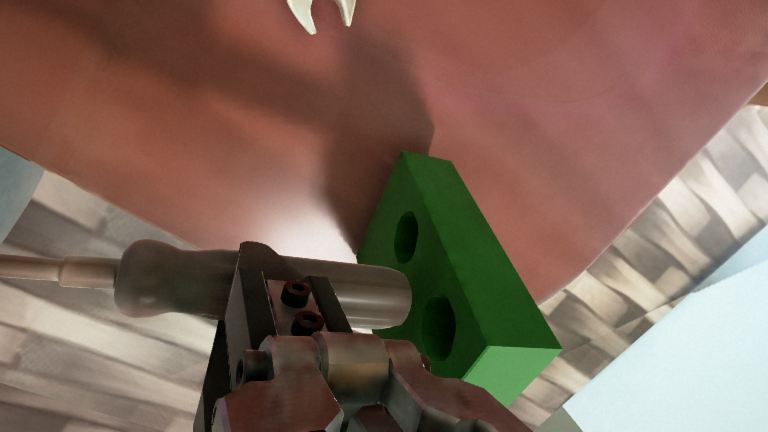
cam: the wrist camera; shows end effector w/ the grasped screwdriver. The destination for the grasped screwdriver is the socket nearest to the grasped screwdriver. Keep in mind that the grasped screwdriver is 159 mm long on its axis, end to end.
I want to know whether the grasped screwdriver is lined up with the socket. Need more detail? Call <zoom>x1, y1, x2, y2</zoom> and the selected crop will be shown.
<zoom>190, 22, 600, 432</zoom>
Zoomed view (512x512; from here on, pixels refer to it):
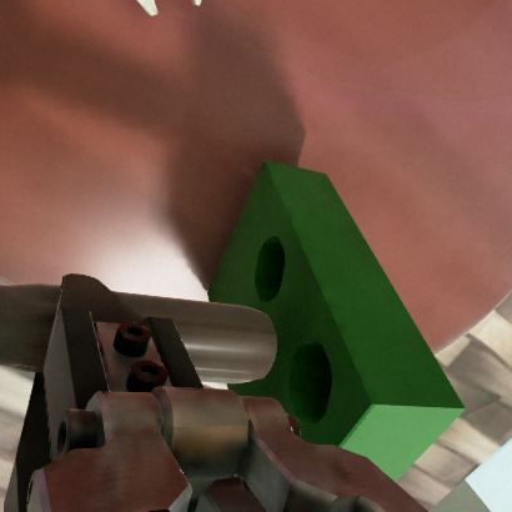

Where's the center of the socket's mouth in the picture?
(309, 381)

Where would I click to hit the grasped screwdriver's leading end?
(266, 346)

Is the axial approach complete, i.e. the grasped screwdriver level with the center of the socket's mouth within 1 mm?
No

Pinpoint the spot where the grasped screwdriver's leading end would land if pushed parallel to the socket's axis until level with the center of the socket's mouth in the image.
(291, 348)

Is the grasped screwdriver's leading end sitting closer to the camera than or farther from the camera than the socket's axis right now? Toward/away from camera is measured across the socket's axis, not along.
Farther

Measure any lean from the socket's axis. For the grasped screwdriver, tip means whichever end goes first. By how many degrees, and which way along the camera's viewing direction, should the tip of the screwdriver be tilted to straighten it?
6° toward the camera

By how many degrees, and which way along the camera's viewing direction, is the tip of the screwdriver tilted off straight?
6° away from the camera

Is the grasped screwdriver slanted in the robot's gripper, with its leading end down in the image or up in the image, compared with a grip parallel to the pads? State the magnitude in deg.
Up, 1 deg

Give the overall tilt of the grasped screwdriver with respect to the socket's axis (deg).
6 deg
